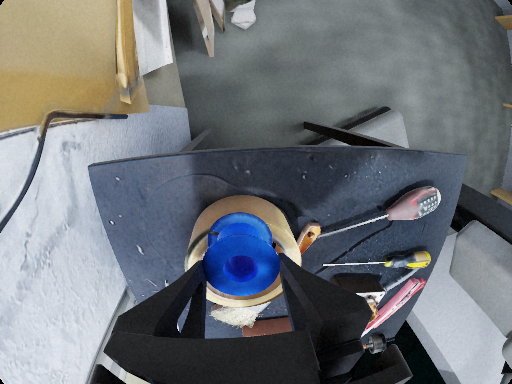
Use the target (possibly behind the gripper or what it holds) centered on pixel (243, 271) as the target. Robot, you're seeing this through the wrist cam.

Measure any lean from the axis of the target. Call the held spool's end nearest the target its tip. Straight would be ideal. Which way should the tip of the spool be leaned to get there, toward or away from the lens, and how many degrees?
Toward the lens, 3°

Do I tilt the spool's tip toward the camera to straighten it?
Yes.

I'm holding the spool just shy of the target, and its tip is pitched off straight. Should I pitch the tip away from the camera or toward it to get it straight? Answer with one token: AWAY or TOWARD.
TOWARD

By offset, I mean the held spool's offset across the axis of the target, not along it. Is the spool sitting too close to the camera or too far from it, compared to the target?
Too close

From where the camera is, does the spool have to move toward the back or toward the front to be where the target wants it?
back

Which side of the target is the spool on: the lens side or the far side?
the lens side
